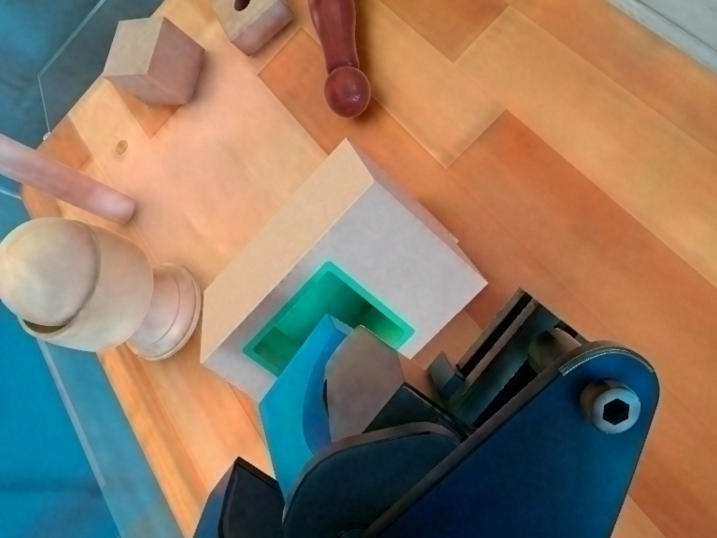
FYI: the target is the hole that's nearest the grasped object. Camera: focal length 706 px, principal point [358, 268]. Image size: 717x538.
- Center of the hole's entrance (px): [330, 341]
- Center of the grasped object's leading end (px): [336, 383]
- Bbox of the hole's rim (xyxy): [251, 269, 406, 406]
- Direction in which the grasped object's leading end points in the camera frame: [-0.25, -0.35, 0.90]
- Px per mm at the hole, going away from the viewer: 3.1
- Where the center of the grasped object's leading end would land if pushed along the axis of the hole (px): [327, 350]

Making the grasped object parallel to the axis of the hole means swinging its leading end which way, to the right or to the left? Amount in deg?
Right, 5.2°

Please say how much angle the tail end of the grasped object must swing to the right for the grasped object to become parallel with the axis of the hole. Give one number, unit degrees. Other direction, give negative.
-5.2

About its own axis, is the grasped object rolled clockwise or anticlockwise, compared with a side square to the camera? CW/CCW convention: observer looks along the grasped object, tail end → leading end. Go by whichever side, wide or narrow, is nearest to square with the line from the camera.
Anticlockwise

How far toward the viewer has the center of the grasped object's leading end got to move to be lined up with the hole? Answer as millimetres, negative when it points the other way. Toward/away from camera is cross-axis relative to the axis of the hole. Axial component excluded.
3

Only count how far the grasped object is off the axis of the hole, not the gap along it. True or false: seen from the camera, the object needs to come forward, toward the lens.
True

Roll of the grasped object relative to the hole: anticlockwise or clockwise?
Anticlockwise

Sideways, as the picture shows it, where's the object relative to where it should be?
Too far left
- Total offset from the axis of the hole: 3 mm
